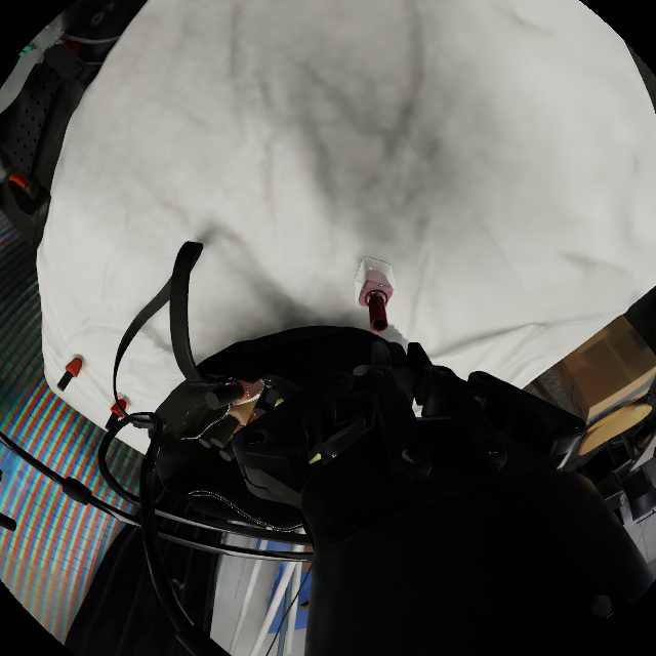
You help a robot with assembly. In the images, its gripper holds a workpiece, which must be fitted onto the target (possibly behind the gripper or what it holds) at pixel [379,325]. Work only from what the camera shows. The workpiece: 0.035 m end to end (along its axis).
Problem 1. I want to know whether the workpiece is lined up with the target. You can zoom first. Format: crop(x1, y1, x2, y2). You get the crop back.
crop(320, 310, 440, 430)
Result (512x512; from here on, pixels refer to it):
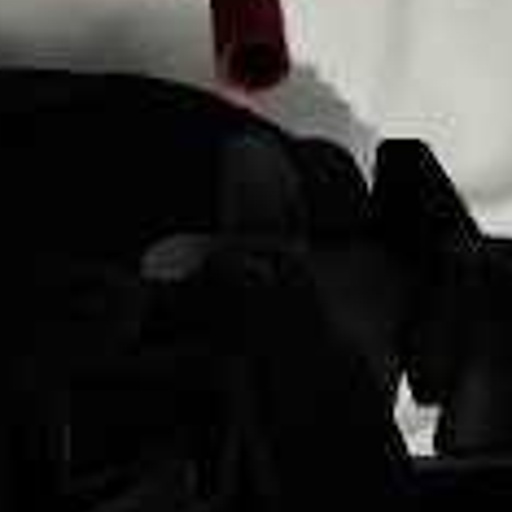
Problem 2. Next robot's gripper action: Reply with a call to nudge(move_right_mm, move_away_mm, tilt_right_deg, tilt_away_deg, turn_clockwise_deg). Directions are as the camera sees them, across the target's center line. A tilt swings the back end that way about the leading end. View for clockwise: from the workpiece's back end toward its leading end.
nudge(-6.1, -4.2, -5, 20, 0)
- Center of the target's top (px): [253, 65]
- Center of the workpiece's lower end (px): [307, 186]
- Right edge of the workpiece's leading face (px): [361, 178]
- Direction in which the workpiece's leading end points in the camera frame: [0.06, -0.34, 0.94]
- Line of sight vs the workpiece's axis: 27°
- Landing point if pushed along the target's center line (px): [292, 80]
